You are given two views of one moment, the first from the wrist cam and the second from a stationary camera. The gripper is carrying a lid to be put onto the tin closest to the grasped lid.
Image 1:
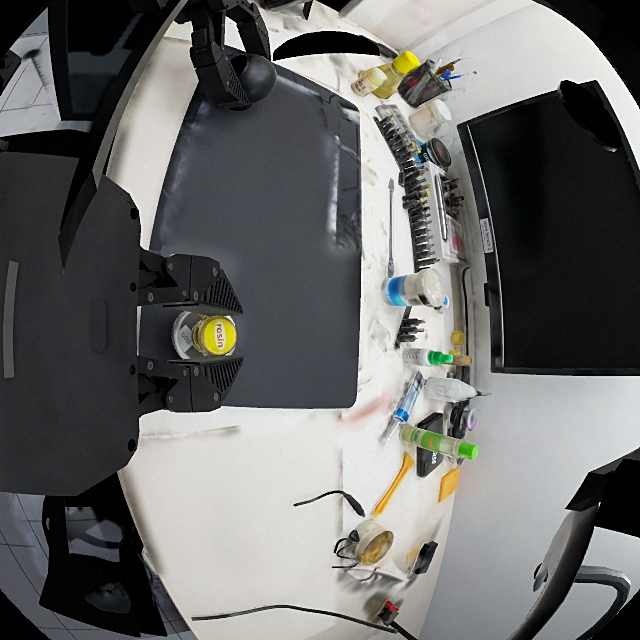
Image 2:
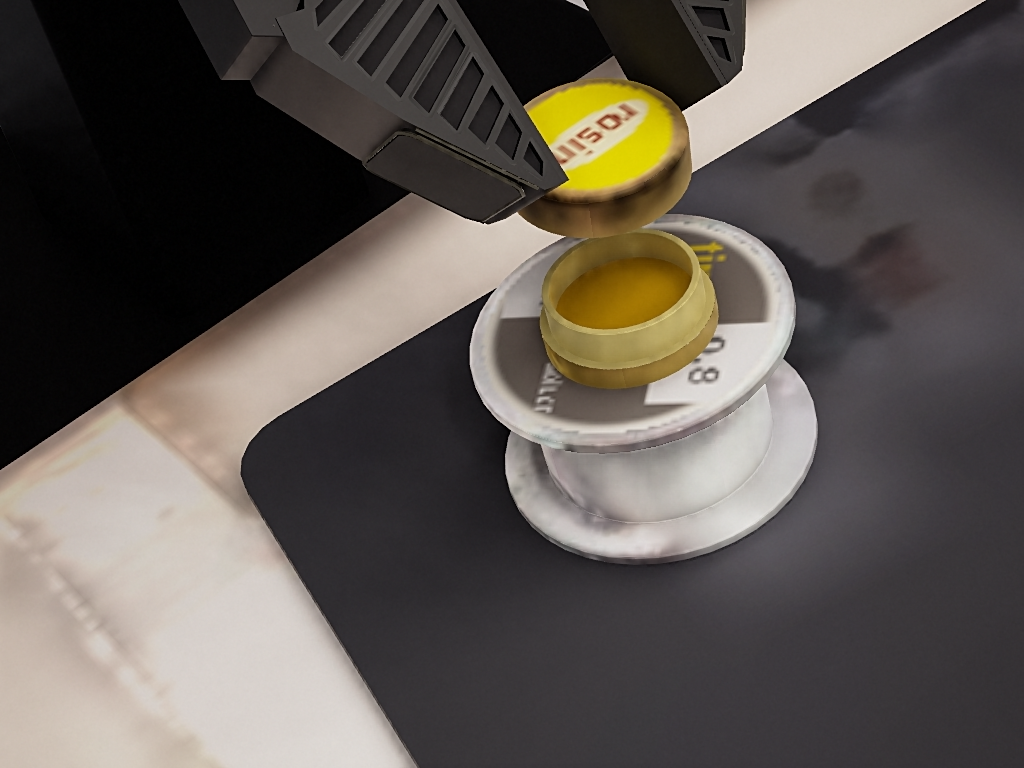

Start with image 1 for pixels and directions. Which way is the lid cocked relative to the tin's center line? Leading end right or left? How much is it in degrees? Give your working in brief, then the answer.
Leading end at (216, 335)
10 mm back along its center line: (220, 335)
If it were straight, that would be at (219, 335)
The difference has a component of 1.4 px right
At about 1.3 px/mm, that's 1.4 / 1.3 = 1.1 mm
Its rear end leans asin(1.1 / 10) = 6° that way, so its leading end points left
So: 6° left

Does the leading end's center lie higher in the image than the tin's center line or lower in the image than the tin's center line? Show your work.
Leading end at (216, 335), tin at (210, 336)
Gap along the axis ≈ 22.0 mm
Pushed straight on, it lands at (209, 335)
Its miss has a component of 0.8 px toward the top of the picture
Scale that way ≈ 1.2 px/mm
Offset = 0.8 / 1.2 = 0.7 mm
So: Higher

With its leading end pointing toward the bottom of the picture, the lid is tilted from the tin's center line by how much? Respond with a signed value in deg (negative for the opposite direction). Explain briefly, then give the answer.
Leading end at (216, 335)
10 mm back along its center line: (220, 335)
If it were straight, that would be at (219, 335)
The difference has a component of 0.3 px toward the top of the picture
At about 1.37 px/mm, that's 0.3 / 1.37 = 0.2 mm
Its rear end leans asin(0.2 / 10) = 1° that way, so its leading end points toward the bottom of the picture
So: 1
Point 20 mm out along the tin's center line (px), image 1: (215, 336)
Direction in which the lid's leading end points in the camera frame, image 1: [-0.65, 0.06, 0.75]
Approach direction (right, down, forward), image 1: [-0.57, 0.04, 0.82]
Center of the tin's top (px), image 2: (620, 279)
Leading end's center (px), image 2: (598, 173)
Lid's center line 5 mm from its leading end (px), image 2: (594, 149)
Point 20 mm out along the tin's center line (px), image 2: (597, 185)
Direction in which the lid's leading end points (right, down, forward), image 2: [0.13, 0.68, 0.73]
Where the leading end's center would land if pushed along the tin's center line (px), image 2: (622, 276)
